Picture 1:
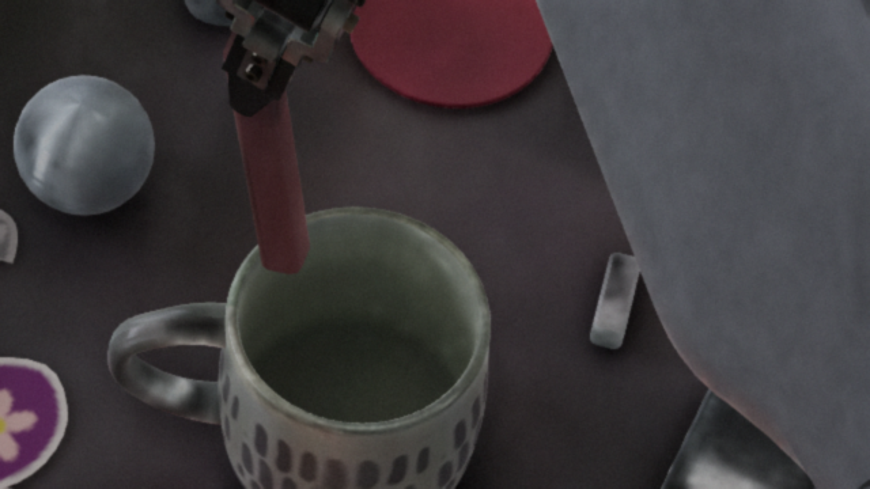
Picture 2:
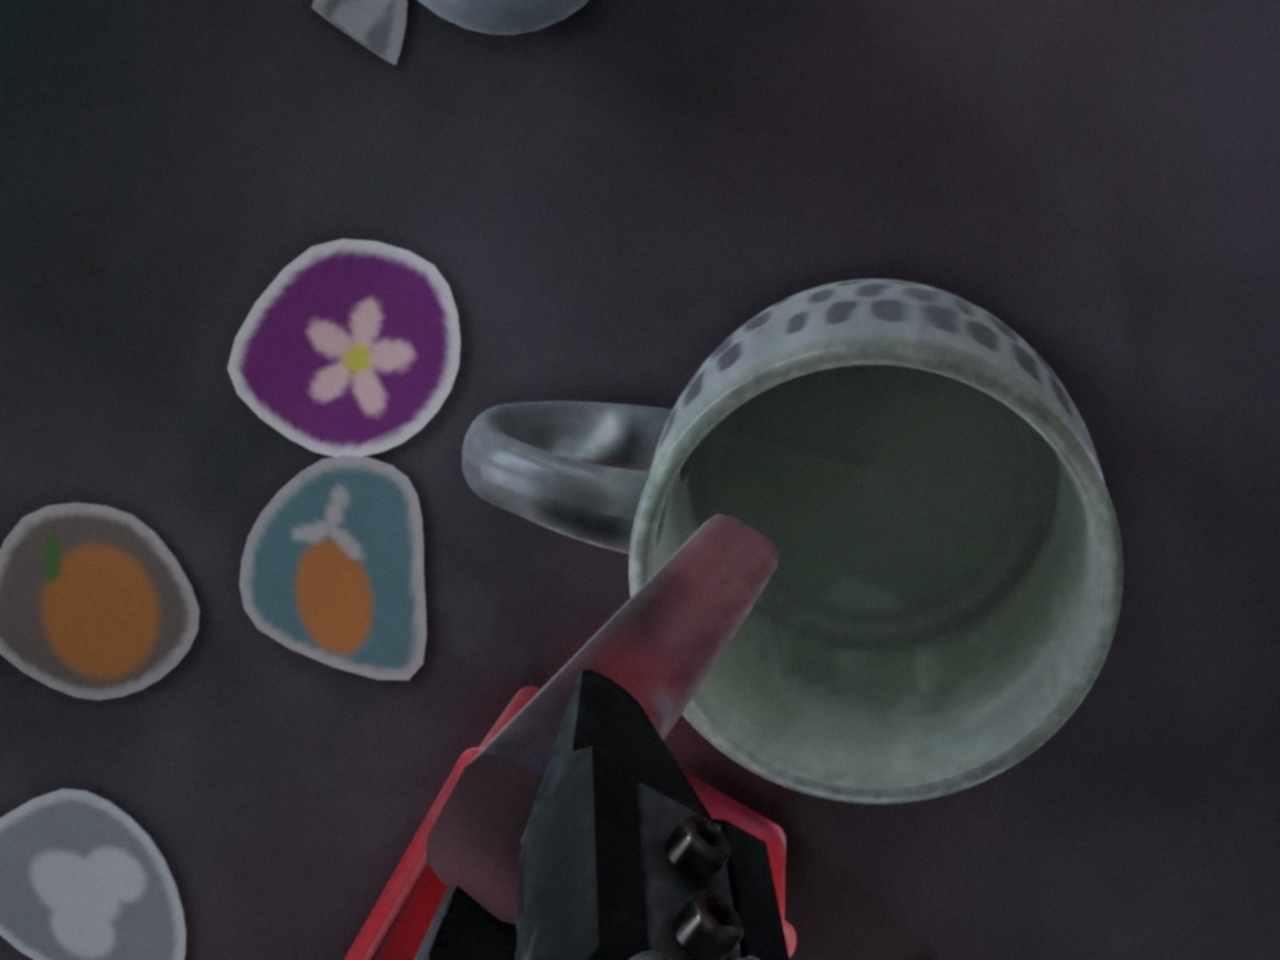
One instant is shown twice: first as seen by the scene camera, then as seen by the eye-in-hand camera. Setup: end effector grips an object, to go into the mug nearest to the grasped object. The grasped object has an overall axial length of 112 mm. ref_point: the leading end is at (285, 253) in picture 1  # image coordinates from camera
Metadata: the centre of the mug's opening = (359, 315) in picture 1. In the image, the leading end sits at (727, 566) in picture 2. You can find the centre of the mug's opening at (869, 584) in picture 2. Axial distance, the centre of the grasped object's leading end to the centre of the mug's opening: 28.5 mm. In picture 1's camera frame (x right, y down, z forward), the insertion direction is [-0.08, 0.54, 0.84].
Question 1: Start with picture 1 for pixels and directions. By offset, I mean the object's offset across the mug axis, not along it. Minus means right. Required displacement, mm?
-27.4 mm
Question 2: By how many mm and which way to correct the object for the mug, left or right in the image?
27.4 mm right
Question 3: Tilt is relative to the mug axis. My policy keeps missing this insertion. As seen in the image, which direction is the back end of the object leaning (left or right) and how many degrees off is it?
Left, 7 degrees
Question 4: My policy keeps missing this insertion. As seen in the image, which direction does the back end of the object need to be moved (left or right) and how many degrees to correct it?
Right, 7 degrees
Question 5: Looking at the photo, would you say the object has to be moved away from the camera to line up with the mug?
No
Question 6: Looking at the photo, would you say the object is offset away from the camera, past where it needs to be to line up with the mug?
Yes
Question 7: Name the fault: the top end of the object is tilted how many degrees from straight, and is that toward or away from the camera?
2 degrees away from the camera
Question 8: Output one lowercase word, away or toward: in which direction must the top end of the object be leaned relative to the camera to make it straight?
toward
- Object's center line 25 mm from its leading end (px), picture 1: (278, 211)
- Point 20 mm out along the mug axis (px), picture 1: (361, 286)
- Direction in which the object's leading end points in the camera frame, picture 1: [0.05, 0.58, 0.81]
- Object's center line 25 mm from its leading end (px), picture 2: (696, 605)
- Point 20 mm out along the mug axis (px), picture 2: (869, 621)
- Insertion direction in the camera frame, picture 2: [0.15, -0.27, 0.95]
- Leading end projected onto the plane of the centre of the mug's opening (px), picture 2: (741, 518)
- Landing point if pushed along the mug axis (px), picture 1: (283, 296)
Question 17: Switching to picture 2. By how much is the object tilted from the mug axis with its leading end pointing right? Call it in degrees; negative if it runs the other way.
7
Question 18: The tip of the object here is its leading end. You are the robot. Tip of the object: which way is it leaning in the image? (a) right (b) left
a
